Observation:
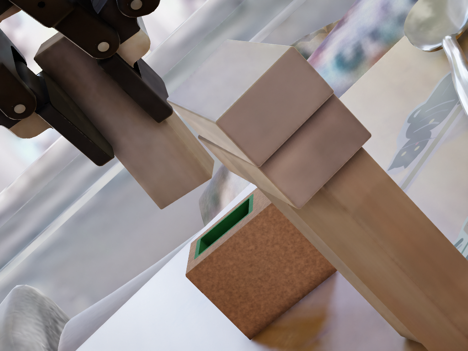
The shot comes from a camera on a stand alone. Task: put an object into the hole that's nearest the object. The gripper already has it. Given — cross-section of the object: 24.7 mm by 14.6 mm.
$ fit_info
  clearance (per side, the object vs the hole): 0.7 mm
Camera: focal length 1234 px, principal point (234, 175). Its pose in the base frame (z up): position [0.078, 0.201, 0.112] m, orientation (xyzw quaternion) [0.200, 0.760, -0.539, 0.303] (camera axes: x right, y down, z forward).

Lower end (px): (188, 185)
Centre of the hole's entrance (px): (224, 226)
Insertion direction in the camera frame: [0.68, 0.70, 0.23]
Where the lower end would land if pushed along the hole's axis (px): (225, 223)
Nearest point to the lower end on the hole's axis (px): (186, 188)
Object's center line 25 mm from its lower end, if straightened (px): (142, 139)

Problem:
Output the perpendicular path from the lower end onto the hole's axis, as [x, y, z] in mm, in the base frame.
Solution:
[0.7, 1.8, 0.0]

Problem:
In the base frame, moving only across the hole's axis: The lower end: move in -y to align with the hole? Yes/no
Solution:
No

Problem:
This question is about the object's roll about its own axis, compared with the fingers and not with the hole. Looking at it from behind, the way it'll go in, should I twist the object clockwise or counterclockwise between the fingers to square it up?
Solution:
counterclockwise

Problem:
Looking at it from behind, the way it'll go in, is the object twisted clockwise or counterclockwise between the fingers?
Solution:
clockwise

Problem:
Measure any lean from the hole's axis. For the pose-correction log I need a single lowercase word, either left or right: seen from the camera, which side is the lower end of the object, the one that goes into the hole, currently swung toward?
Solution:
left

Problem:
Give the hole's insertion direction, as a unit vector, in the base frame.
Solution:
[0.00, 0.00, -1.00]

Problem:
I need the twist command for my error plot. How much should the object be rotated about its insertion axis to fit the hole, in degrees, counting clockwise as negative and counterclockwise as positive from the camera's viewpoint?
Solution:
5°

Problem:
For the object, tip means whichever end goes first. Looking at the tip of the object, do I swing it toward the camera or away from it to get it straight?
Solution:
Toward

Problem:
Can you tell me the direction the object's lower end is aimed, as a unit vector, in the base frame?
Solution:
[0.11, -0.08, -0.99]
